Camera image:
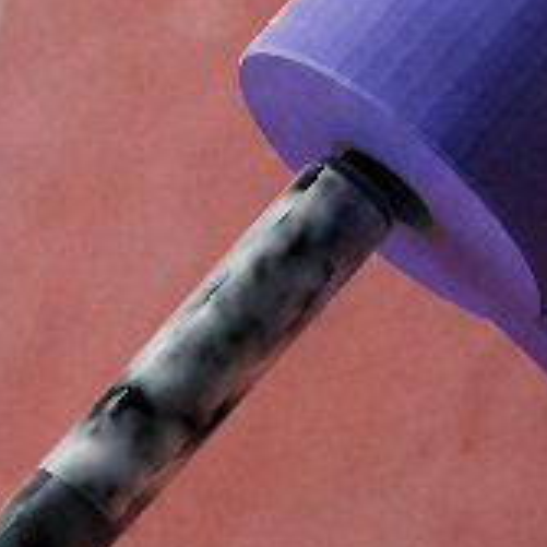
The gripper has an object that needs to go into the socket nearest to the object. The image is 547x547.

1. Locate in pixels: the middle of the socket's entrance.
(387, 190)
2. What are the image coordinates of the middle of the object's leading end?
(359, 186)
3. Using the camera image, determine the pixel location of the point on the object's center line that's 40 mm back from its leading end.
(57, 526)
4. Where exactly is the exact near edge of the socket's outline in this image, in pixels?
(399, 177)
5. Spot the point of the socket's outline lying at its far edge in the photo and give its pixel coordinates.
(376, 203)
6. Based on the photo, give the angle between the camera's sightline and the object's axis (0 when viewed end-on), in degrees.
73°
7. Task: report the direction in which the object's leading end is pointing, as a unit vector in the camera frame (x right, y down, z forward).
[0.64, -0.71, 0.29]
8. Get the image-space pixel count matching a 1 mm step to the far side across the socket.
3.4
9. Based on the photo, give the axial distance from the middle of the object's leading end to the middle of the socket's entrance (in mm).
1.2 mm
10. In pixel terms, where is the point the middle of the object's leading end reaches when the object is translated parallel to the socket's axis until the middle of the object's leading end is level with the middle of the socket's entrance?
(368, 176)
